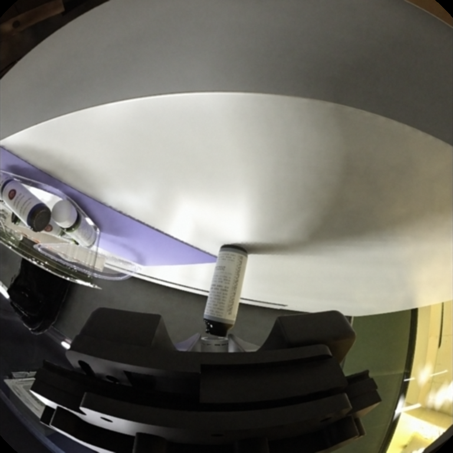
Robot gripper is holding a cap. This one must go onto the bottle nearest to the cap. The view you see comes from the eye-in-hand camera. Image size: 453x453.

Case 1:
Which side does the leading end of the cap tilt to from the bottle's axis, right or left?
left
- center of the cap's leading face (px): (214, 338)
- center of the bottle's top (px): (215, 334)
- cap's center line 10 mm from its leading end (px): (214, 351)
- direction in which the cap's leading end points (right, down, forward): [0.01, -0.92, 0.39]
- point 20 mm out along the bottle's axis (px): (210, 358)
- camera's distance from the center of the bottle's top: 16.7 cm
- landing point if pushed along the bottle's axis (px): (215, 334)
